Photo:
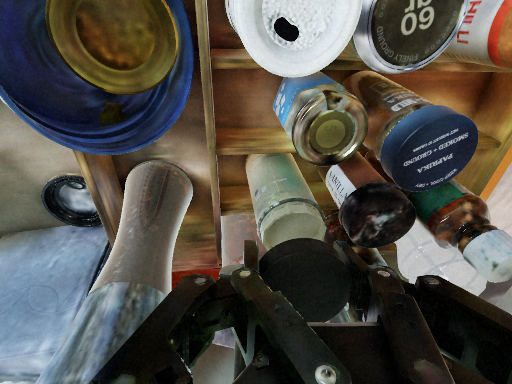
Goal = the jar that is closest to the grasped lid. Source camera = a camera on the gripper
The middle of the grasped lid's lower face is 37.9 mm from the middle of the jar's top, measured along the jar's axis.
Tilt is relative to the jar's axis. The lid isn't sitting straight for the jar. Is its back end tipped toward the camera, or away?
Toward

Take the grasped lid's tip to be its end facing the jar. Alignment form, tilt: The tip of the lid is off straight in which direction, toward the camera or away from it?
The tip is off straight by 14° away from the camera.

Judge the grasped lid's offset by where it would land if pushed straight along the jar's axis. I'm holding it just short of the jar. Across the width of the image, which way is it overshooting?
To the left.

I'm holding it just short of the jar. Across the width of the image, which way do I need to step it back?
To the right.

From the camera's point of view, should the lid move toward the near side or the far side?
Toward the far side.
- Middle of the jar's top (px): x=294, y=236
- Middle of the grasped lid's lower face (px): x=299, y=277
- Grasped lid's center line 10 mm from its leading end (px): x=303, y=290
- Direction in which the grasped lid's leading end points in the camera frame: [-0.06, -0.37, 0.93]
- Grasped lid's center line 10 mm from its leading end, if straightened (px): x=304, y=293
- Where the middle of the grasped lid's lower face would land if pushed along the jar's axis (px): x=284, y=229
